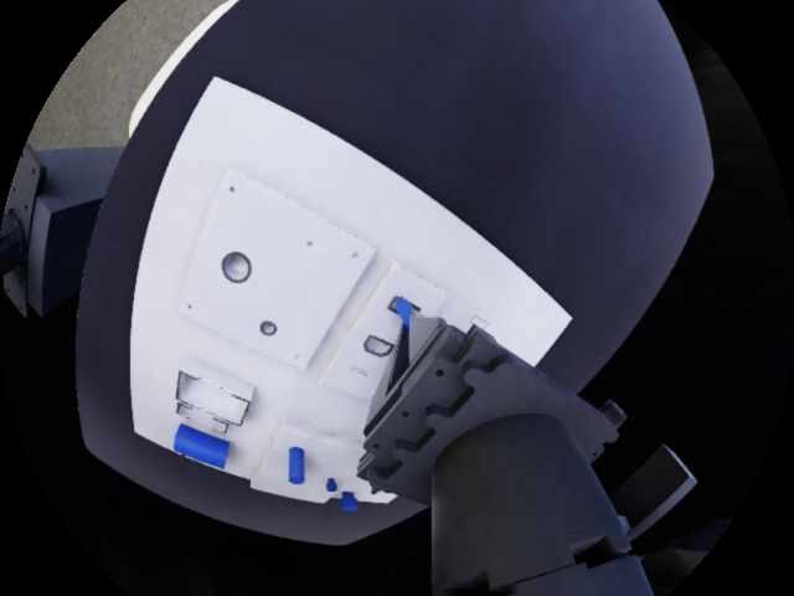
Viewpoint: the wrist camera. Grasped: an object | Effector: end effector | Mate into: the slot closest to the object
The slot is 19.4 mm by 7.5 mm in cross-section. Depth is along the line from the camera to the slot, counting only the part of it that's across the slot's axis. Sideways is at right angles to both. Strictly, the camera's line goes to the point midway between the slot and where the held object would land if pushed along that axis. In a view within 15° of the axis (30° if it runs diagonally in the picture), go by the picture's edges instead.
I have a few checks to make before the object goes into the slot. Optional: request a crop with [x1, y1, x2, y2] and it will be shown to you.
[330, 240, 460, 370]
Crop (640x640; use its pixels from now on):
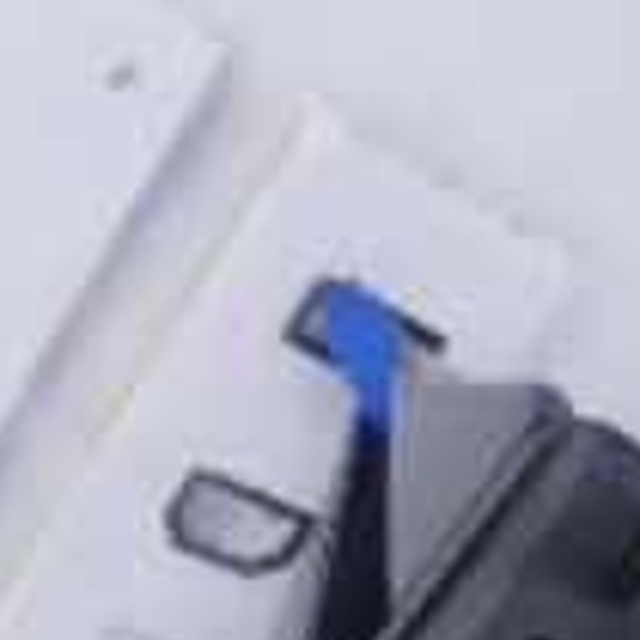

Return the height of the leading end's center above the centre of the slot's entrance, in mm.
4.7 mm

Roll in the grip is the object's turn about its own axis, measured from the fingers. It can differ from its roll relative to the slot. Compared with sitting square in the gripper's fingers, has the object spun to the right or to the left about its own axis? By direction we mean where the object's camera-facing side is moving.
Right

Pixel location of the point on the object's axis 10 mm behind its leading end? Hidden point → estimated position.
[384, 367]

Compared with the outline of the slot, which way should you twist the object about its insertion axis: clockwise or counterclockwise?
Twist it counterclockwise.

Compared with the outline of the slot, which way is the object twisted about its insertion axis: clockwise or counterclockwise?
It's twisted clockwise.

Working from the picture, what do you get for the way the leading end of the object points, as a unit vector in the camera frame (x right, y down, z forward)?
[-0.21, -0.41, 0.89]

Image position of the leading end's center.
[367, 335]

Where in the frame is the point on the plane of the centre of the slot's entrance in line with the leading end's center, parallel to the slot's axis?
[359, 320]

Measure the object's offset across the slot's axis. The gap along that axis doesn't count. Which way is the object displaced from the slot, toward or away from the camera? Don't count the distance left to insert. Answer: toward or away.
toward

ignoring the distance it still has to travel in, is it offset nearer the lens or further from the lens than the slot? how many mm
nearer the lens, 3.2 mm

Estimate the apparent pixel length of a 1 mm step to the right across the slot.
6.8

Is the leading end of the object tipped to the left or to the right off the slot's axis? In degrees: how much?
Right, 0.2 degrees

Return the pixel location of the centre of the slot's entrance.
[365, 338]
